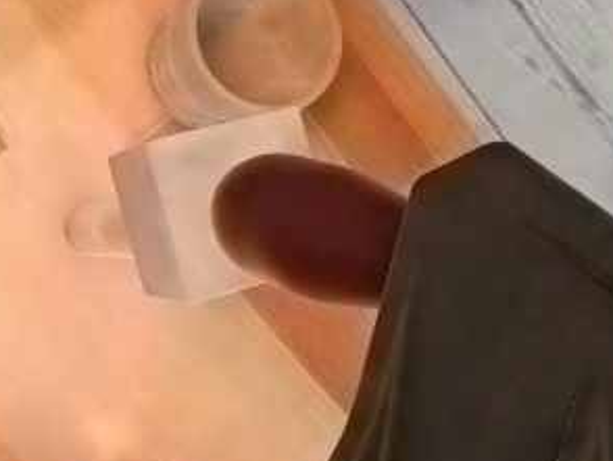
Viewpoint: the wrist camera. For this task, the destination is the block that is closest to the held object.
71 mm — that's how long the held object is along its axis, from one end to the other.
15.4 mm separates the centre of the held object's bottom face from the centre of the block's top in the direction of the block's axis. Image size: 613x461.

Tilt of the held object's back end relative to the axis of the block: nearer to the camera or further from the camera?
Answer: Further
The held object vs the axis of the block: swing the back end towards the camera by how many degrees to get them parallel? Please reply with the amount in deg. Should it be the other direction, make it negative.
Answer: 4
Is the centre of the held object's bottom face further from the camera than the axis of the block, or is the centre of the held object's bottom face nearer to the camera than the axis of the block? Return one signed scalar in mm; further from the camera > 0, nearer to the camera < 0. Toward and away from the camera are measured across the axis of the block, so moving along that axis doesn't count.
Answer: -4.4
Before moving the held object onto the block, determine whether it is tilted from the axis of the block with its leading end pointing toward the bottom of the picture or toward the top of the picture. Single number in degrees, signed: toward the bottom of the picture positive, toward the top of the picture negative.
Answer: -12
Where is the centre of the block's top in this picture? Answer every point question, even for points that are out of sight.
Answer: (246, 201)
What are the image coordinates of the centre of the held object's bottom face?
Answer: (256, 209)
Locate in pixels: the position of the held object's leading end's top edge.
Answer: (254, 156)
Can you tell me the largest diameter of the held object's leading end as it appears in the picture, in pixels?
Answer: 108
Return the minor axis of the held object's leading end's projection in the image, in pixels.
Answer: 97
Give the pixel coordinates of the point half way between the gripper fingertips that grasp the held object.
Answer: (520, 196)
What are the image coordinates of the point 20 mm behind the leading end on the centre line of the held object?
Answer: (324, 232)
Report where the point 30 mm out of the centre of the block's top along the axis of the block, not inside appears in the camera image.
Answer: (323, 191)
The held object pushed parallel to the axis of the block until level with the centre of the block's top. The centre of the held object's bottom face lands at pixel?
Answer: (222, 213)
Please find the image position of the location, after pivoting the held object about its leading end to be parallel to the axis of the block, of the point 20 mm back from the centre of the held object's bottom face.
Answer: (312, 203)
